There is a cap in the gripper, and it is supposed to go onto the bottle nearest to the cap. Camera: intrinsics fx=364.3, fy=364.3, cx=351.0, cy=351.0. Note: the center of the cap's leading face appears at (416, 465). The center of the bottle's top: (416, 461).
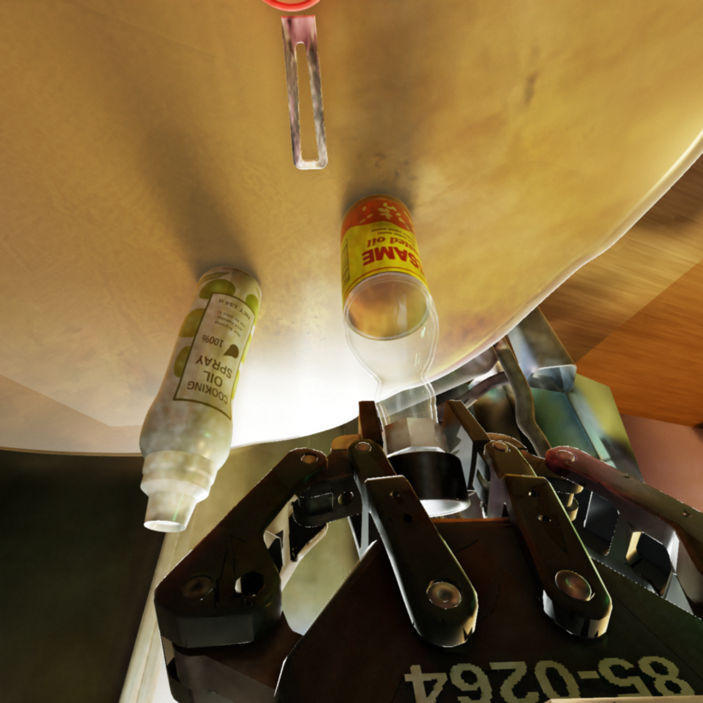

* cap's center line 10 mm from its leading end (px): (420, 490)
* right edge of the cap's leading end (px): (461, 460)
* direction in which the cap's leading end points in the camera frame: [-0.04, -0.82, 0.57]
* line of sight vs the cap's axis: 73.4 degrees
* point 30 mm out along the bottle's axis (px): (428, 535)
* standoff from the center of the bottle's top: 0.007 m
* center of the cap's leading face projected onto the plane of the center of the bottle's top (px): (414, 449)
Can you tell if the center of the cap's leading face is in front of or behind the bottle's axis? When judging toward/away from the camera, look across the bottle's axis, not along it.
in front
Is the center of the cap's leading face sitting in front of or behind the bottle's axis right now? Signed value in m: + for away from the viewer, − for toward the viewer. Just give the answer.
-0.012
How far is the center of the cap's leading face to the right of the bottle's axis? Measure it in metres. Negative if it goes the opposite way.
0.000
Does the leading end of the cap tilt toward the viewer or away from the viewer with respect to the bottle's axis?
toward
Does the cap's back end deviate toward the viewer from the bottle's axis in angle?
no
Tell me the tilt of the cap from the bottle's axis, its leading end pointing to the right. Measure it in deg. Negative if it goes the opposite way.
1.4
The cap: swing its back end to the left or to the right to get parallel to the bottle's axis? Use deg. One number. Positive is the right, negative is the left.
1.4
